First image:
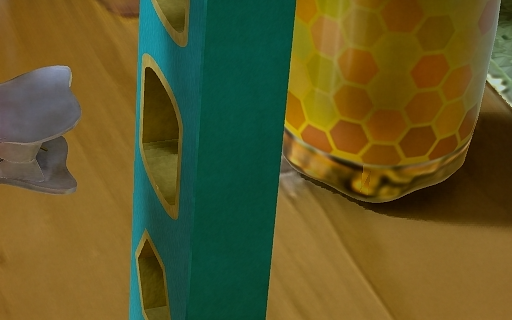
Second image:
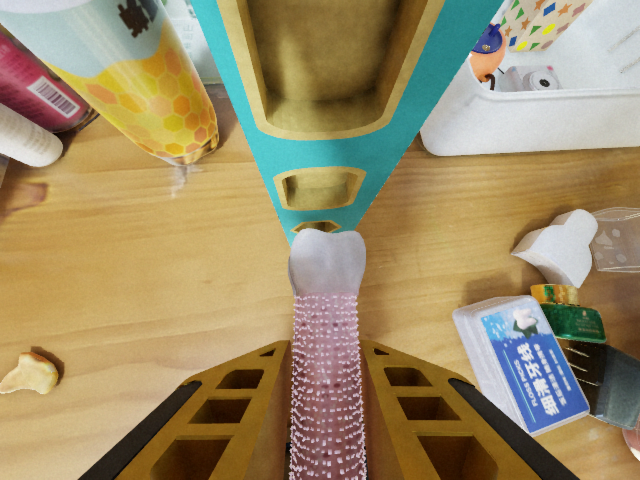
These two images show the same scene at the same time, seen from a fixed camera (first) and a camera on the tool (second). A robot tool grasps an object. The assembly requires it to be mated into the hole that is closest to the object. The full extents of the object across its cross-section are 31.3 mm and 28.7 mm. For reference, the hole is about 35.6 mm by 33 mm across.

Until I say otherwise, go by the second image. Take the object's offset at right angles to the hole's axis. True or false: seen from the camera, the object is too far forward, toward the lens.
True

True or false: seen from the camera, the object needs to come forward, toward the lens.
False

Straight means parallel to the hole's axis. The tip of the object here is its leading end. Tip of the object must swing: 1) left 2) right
1

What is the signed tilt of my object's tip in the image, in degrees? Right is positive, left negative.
5°

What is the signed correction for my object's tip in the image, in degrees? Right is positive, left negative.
-5°
